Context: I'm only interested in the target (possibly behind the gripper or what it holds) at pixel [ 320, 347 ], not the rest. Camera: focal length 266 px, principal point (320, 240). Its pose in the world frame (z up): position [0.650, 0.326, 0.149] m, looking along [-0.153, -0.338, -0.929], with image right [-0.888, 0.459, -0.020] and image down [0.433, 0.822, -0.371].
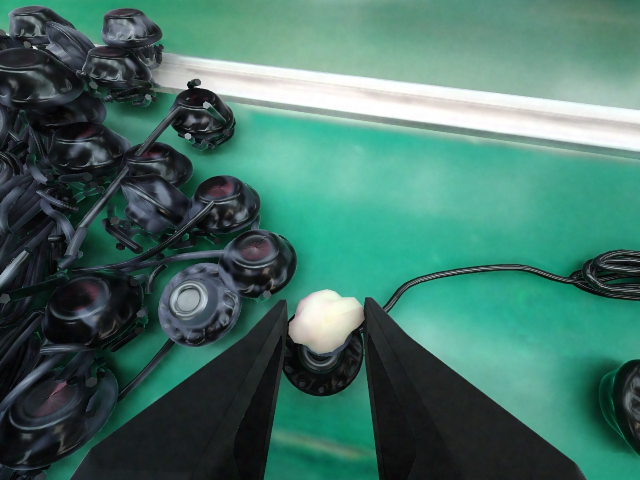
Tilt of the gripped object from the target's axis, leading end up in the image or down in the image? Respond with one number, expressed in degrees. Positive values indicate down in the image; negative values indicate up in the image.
0

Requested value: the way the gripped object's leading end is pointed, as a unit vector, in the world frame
[0.00, 0.01, -1.00]

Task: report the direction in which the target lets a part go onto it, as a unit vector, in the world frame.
[0.00, 0.00, -1.00]

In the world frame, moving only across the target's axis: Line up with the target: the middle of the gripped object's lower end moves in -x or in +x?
+x

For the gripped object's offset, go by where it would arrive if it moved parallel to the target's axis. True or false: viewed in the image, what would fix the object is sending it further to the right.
False

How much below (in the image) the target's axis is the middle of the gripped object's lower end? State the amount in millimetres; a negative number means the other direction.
-9.1

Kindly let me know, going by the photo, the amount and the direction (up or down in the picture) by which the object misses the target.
Up, 9.1 mm
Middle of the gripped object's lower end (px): (324, 325)
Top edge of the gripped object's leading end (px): (324, 297)
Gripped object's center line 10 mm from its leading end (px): (324, 323)
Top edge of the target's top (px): (320, 325)
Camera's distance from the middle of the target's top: 12.5 cm
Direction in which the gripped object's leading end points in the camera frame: [0.02, 0.38, 0.93]

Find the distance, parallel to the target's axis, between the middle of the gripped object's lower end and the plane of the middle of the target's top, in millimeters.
Hard to tell from nearly end-on: roughly 0 to 7 mm. A look from the side would help.
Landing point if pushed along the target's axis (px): (324, 325)
